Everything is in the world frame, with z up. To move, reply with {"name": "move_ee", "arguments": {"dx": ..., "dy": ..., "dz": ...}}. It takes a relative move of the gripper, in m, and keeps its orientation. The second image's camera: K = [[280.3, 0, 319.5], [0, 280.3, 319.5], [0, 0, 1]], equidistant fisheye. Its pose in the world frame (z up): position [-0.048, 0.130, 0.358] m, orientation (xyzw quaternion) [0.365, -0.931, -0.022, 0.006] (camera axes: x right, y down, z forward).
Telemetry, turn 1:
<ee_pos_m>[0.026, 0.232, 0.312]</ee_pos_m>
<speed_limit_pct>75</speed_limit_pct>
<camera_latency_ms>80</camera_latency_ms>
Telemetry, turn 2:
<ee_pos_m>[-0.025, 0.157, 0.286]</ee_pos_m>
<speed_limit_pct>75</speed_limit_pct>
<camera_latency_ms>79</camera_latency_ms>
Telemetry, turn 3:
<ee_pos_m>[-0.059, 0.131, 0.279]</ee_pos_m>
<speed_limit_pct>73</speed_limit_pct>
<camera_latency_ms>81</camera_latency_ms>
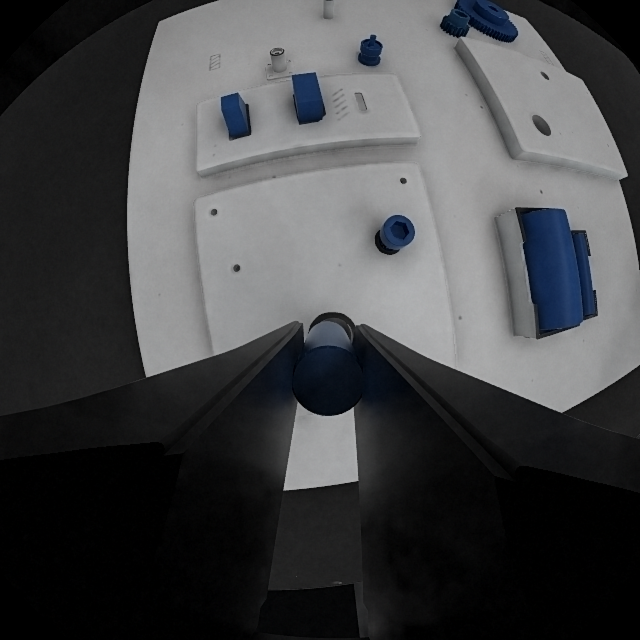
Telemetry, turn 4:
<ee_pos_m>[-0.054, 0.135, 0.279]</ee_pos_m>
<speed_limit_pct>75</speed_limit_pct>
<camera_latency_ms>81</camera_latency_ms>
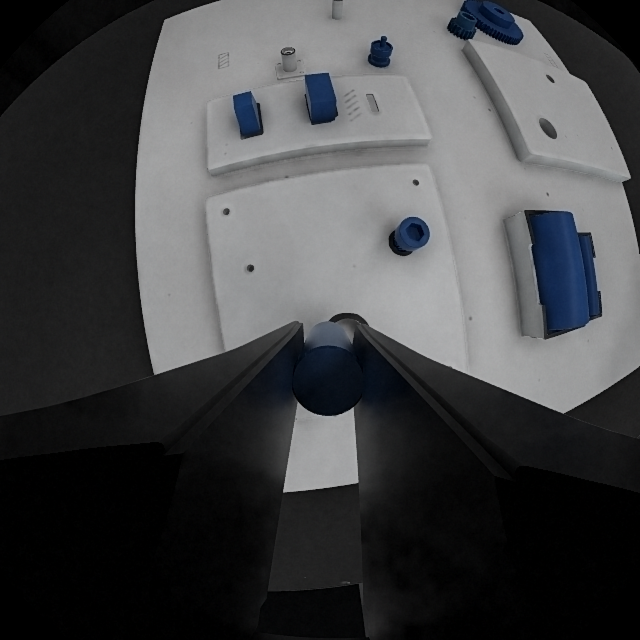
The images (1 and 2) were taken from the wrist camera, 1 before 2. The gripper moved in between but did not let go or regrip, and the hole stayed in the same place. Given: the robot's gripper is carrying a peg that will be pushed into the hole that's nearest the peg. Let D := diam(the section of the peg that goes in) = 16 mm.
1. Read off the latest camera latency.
81 ms
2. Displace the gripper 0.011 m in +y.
{"name": "move_ee", "arguments": {"dx": 0.000, "dy": 0.011, "dz": 0.000}}
